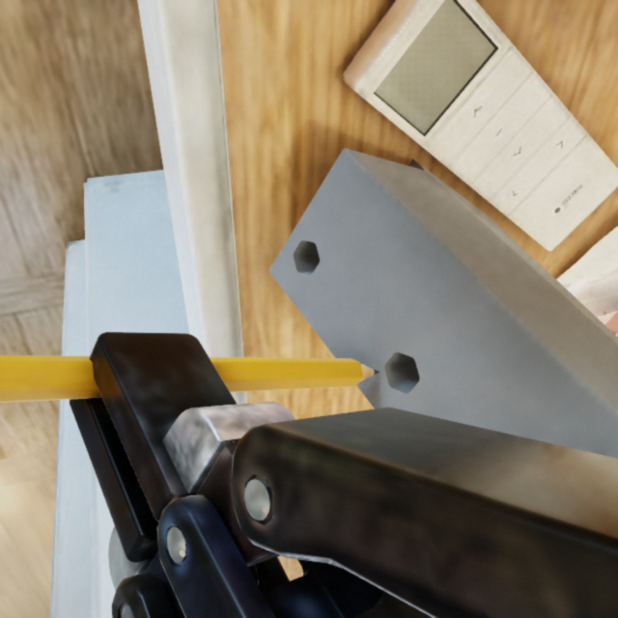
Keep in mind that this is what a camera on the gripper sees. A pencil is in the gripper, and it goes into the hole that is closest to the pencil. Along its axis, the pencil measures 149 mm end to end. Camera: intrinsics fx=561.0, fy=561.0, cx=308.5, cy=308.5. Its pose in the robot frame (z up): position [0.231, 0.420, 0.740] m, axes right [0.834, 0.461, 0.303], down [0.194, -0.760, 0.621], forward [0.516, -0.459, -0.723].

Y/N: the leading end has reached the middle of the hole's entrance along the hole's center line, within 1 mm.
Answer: yes

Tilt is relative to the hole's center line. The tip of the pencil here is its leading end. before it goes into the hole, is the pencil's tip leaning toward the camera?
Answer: yes

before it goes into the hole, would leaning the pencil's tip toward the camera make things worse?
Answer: yes

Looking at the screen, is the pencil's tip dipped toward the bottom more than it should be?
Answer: Yes

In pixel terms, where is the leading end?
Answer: (378, 371)

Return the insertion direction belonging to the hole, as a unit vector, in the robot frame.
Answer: [0.94, 0.00, -0.34]

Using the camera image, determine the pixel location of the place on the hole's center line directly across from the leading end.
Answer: (401, 372)

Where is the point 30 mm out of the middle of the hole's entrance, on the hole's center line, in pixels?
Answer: (334, 386)

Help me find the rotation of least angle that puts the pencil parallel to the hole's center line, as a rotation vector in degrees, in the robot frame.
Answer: [1, 6, 2]

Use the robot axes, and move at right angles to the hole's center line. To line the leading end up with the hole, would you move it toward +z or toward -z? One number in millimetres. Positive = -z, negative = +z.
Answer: -5.4

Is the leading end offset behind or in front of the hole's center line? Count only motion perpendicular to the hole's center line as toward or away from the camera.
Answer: behind

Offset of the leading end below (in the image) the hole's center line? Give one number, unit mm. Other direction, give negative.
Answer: -1.5

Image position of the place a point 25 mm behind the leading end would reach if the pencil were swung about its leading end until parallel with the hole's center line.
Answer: (322, 382)

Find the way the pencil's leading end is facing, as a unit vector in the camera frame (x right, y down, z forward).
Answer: [0.71, 0.07, 0.70]

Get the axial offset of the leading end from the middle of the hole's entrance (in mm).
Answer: 0.3

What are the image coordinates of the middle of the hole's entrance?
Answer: (401, 372)

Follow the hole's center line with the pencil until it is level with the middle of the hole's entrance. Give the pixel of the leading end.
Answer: (379, 371)

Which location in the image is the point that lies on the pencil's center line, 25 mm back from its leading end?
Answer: (319, 373)
